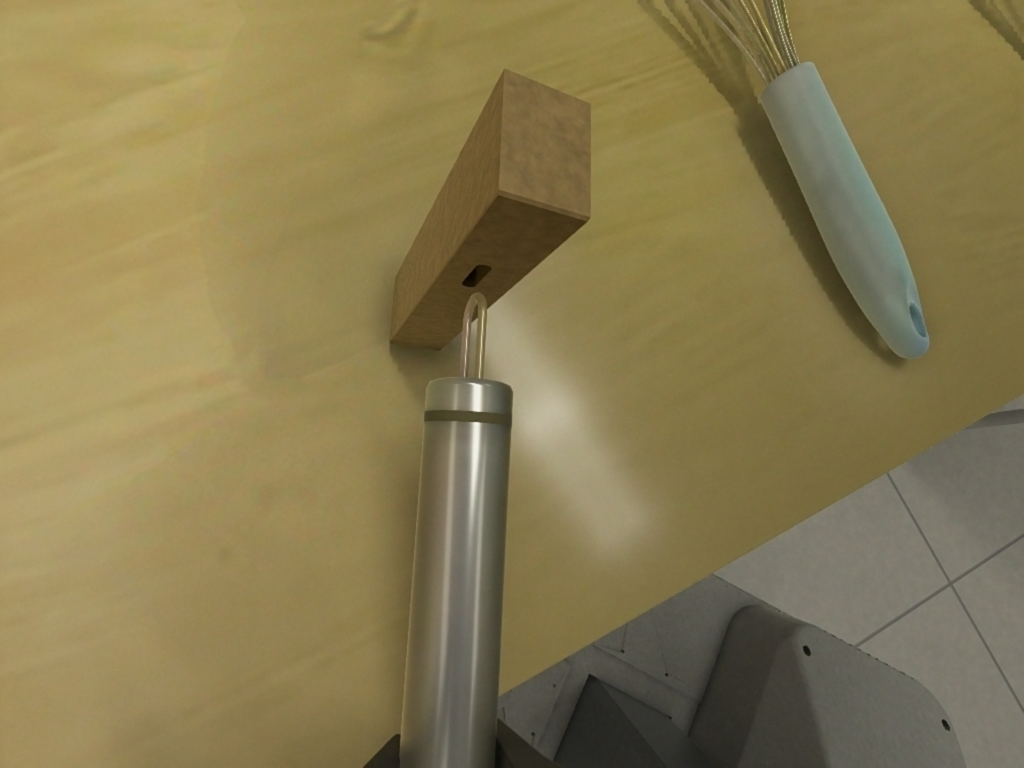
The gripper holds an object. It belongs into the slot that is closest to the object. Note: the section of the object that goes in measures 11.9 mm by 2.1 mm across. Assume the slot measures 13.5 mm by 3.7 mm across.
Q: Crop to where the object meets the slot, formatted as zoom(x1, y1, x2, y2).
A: zoom(350, 190, 620, 460)
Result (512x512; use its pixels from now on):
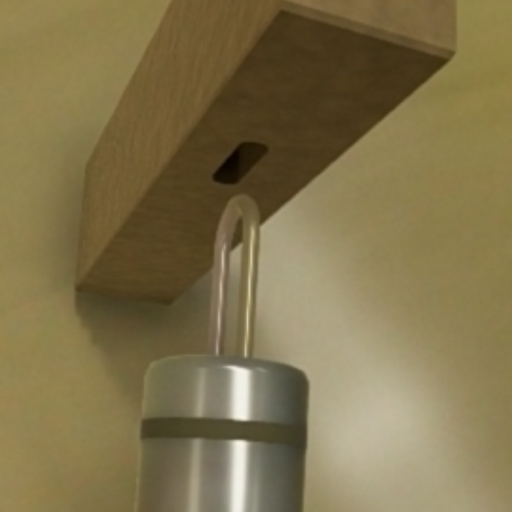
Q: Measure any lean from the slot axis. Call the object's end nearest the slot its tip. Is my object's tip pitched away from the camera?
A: No.
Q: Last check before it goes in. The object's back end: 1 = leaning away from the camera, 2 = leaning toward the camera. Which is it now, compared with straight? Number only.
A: 1
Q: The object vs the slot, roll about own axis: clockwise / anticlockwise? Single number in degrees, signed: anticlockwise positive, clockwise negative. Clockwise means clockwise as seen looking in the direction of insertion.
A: -1
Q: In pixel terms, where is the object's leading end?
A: (239, 196)
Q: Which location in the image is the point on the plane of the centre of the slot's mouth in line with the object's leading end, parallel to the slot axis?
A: (241, 148)
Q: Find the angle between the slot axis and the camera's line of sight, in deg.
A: 65 deg
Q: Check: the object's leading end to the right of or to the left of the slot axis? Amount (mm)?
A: right, 0.3 mm
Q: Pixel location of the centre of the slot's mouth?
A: (238, 164)
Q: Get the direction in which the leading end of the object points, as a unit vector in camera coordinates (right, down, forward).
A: [0.05, -0.99, 0.14]
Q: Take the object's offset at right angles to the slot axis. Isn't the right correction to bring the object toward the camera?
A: No
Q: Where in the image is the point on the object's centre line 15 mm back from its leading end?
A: (231, 319)
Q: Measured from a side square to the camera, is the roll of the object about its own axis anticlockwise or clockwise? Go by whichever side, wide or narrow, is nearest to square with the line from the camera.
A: clockwise
